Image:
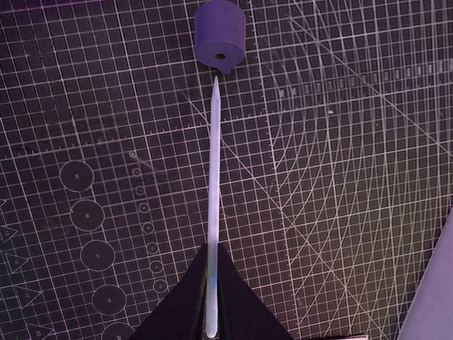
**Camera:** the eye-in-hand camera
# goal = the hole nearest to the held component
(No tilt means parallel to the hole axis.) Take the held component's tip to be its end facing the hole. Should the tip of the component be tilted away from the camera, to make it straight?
No
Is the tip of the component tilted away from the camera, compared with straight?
Yes
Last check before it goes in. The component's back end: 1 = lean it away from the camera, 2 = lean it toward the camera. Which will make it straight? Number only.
1
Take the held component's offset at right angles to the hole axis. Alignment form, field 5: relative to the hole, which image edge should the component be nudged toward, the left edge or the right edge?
Right edge
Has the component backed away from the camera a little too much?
Yes
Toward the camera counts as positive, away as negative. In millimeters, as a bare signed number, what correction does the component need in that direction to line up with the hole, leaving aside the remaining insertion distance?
4
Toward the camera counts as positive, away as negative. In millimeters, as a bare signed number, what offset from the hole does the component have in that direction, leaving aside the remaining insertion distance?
-4
